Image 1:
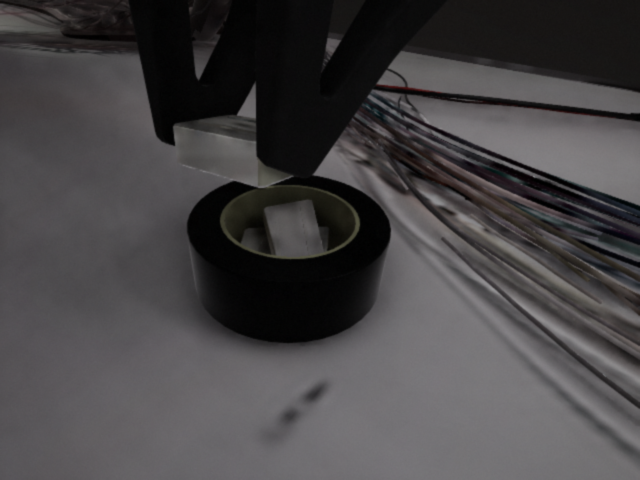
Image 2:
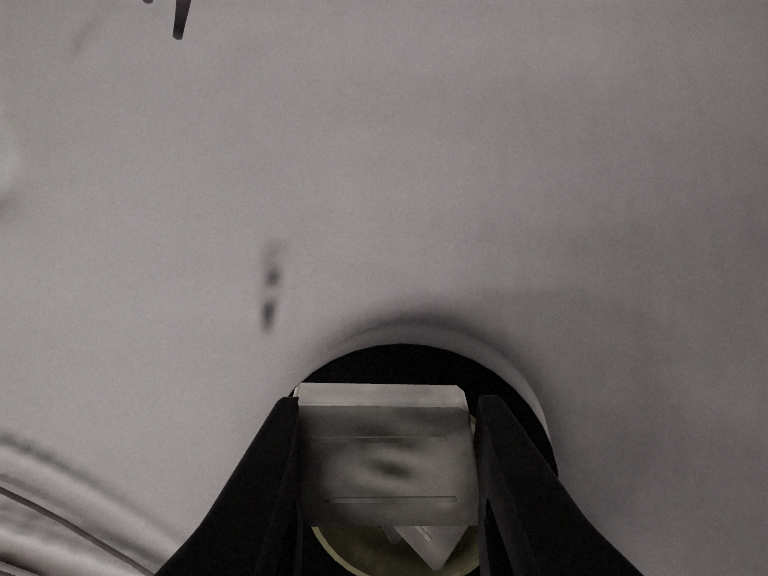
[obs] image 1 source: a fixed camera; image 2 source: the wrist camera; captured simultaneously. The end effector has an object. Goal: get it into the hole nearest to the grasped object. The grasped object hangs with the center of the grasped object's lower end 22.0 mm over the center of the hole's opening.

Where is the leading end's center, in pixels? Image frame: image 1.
[244, 165]
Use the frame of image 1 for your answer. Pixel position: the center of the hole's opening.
[291, 216]
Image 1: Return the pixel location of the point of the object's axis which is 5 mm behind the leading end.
[243, 142]
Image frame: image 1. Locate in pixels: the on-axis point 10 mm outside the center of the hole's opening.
[291, 185]
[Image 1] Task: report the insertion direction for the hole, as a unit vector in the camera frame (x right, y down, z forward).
[-0.06, 0.81, 0.58]
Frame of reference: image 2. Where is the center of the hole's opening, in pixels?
[405, 492]
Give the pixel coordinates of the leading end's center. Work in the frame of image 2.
[389, 440]
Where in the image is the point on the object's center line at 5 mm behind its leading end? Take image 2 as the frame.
[389, 455]
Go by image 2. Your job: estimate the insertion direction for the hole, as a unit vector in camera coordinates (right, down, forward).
[0.11, -0.16, 0.98]
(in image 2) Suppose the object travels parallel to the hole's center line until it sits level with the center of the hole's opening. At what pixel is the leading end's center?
[401, 399]
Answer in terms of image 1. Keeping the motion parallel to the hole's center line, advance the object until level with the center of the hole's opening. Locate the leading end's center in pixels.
[248, 246]
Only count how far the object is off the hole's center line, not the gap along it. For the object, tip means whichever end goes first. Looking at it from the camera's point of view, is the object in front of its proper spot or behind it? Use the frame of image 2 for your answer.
front
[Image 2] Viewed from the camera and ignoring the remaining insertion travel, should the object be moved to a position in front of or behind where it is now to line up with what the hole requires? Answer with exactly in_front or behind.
behind
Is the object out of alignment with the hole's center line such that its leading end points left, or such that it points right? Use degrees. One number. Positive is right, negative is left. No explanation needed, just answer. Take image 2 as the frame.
-8
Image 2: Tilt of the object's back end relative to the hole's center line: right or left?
Right
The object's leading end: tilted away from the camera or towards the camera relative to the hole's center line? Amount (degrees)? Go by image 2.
Towards, 6 deg
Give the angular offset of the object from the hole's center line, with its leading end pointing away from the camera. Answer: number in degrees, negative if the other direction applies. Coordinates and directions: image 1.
-10
